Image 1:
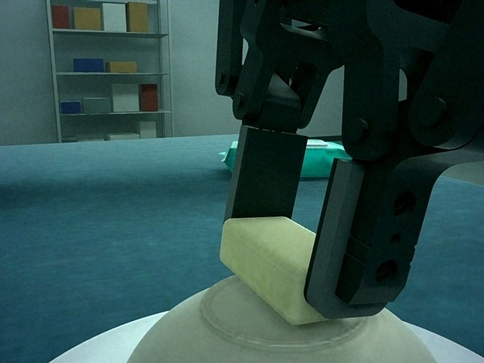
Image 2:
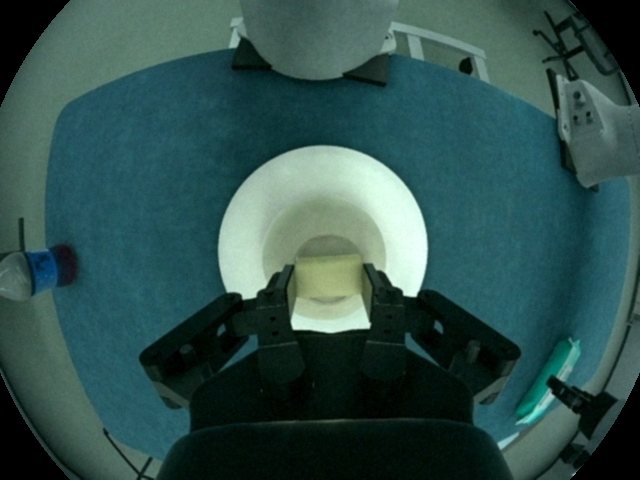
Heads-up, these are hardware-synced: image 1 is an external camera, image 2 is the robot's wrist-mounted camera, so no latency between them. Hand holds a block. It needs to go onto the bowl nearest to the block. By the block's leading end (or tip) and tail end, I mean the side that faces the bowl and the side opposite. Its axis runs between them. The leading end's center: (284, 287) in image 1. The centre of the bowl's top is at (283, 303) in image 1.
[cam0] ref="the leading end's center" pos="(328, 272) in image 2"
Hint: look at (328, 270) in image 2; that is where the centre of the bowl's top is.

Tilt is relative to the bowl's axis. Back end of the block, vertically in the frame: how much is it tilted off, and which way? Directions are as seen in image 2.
6°, down

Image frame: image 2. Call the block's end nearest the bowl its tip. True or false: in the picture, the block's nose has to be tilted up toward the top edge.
False

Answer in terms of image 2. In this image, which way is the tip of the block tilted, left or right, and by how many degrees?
Right, 4 degrees

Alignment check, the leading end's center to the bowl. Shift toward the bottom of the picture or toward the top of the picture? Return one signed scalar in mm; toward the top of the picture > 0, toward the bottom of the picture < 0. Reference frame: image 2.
0

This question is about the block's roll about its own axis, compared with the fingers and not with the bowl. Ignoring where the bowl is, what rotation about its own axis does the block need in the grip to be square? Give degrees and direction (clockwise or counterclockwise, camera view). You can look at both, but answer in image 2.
3° clockwise

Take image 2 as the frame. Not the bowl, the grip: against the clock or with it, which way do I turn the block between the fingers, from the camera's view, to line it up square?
with
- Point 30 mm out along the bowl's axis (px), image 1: (284, 206)
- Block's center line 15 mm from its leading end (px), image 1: (291, 239)
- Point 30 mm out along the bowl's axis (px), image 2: (332, 281)
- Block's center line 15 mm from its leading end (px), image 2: (329, 280)
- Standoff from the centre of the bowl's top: 5 mm
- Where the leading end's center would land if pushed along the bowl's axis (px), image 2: (328, 270)
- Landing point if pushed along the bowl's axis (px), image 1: (284, 303)
